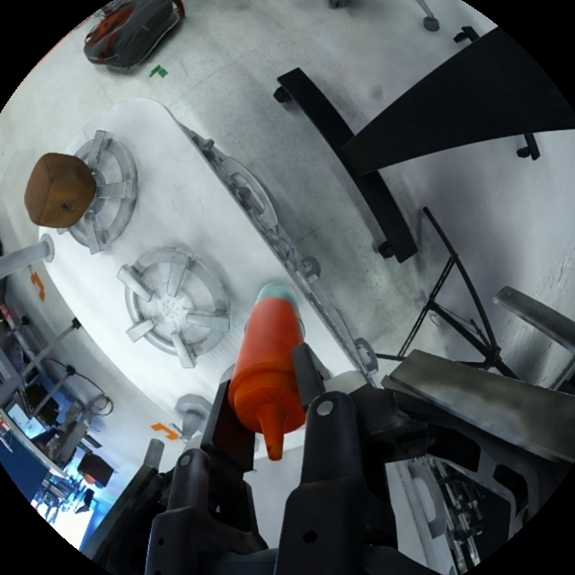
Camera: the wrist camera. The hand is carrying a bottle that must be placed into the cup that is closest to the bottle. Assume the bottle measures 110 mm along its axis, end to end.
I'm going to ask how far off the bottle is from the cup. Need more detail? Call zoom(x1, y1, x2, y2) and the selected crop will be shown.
zoom(90, 230, 390, 530)
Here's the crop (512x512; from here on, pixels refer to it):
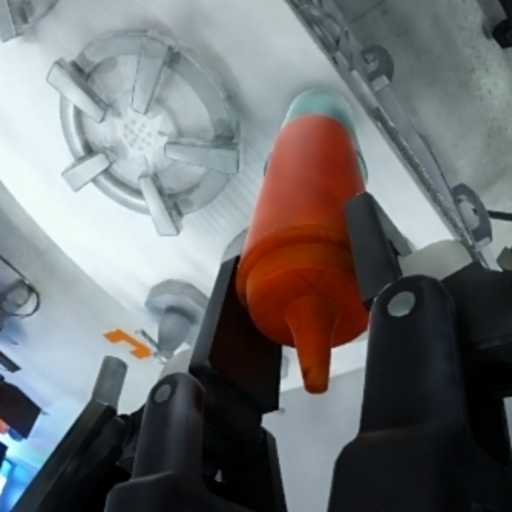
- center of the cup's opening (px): [315, 179]
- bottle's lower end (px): [314, 152]
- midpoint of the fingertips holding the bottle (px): [313, 256]
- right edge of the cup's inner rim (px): [365, 182]
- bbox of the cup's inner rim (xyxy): [266, 134, 365, 218]
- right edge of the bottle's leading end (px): [355, 155]
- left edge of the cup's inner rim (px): [265, 174]
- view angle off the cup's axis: 32°
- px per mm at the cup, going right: 2.2
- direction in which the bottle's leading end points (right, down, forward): [-0.05, -0.25, 0.97]
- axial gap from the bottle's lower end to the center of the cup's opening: 6 mm
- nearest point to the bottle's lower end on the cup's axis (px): [314, 186]
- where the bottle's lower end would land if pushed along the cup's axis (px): [314, 145]
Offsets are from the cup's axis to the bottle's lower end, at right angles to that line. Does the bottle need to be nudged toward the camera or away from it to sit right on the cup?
Away from it
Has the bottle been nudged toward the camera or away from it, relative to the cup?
Toward it
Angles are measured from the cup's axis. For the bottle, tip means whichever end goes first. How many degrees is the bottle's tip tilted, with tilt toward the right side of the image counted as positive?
-2°
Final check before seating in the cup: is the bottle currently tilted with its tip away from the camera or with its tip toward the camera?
It is tilted with its tip 6° away from the camera.
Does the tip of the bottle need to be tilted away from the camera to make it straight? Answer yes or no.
no
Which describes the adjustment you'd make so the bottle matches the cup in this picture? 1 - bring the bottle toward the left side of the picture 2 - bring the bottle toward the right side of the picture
2
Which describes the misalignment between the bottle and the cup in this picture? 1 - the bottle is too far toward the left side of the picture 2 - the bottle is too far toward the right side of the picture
1
